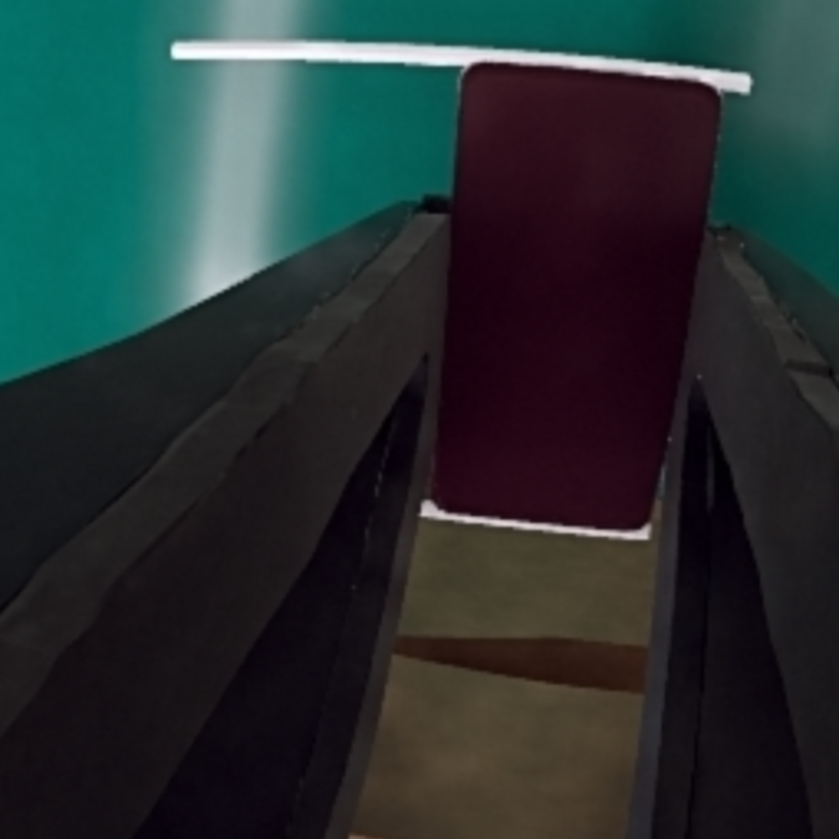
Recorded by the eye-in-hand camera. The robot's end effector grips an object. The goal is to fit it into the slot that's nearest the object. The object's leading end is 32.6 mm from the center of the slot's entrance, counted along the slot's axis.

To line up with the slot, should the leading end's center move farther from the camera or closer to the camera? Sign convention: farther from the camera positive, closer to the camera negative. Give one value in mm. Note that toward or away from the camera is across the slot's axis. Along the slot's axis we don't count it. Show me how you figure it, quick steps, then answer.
Leading end at (419, 516), slot at (544, 658)
Gap along the axis ≈ 32.6 mm
Pushed straight in, it lands at (412, 709)
Its miss has a component of 66.0 px closer to the camera
Scale that way ≈ 6.08 px/mm
Offset = 66.0 / 6.08 = 10.9 mm
Answer: 10.9

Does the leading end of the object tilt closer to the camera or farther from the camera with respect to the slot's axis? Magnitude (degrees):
closer, 12°
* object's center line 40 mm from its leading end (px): (451, 93)
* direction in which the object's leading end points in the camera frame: [-0.06, 0.96, 0.29]
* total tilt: 12°
